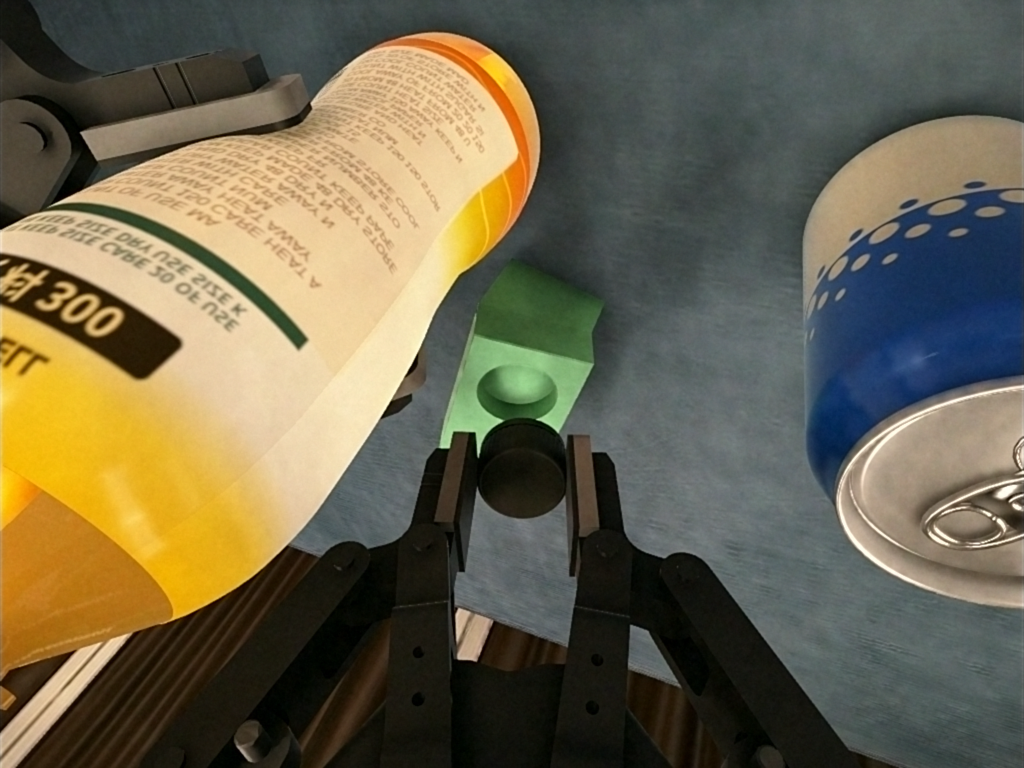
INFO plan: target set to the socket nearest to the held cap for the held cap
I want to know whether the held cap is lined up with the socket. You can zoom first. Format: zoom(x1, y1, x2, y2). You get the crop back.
zoom(390, 320, 630, 560)
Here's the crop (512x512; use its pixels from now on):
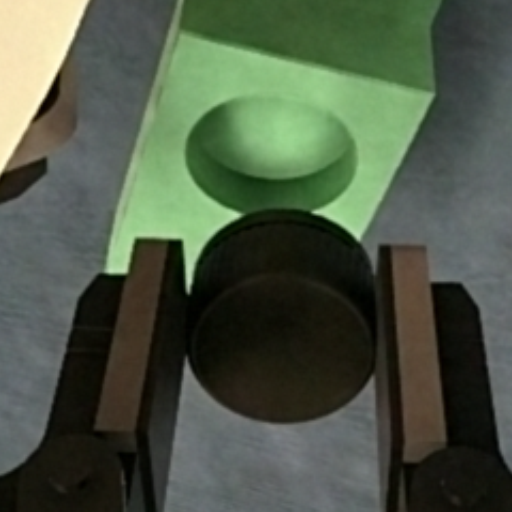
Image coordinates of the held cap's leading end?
(283, 285)
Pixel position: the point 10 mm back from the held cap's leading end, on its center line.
(283, 323)
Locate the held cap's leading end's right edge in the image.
(374, 289)
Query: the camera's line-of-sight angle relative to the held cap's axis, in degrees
35 degrees
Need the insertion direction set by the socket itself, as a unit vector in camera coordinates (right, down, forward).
[0.05, -0.68, 0.73]
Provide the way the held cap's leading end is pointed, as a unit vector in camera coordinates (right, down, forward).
[0.02, -0.47, 0.88]
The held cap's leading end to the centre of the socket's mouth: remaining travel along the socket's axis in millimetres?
30.2 mm
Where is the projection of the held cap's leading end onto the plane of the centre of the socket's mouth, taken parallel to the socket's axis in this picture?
(290, 152)
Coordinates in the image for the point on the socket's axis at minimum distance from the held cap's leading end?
(262, 290)
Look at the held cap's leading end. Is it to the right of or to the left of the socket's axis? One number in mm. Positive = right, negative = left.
3.3
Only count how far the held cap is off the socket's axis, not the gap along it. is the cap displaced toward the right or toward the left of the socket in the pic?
toward the right
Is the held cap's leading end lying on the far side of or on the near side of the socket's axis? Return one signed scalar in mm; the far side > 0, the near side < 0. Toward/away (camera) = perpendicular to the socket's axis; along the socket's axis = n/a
-1.7
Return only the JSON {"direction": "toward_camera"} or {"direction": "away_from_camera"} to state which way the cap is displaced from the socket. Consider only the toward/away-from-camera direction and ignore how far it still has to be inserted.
{"direction": "toward_camera"}
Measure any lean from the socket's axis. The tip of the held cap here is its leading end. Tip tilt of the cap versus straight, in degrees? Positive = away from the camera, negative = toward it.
+15°
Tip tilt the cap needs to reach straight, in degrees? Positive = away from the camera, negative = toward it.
-15°
